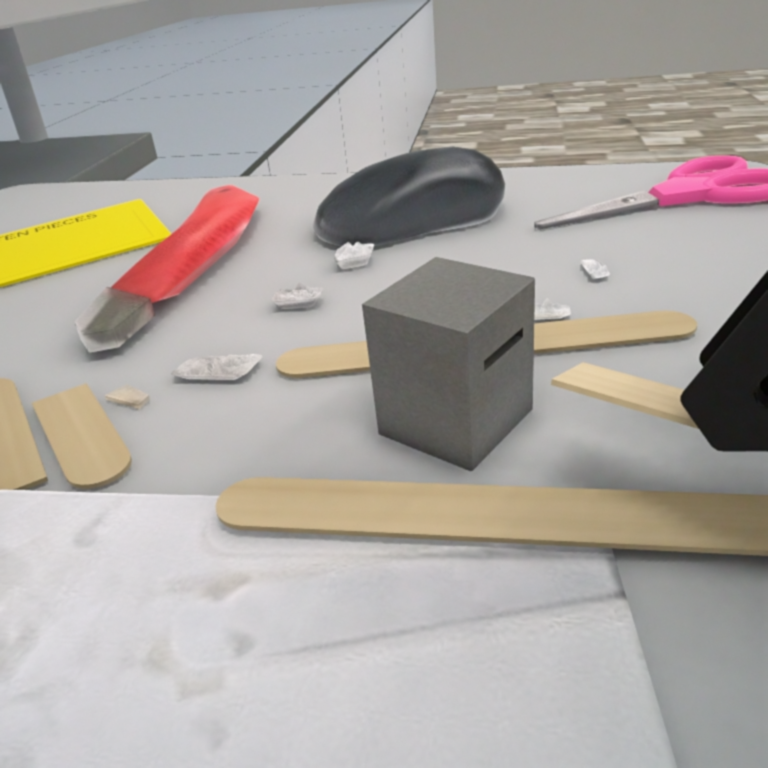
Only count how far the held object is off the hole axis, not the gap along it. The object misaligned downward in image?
Yes
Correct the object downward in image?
No
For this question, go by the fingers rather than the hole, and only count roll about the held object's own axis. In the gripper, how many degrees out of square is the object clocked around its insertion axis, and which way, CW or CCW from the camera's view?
4° CW
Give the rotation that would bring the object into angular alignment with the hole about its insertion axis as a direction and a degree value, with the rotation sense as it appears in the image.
anticlockwise 15 deg
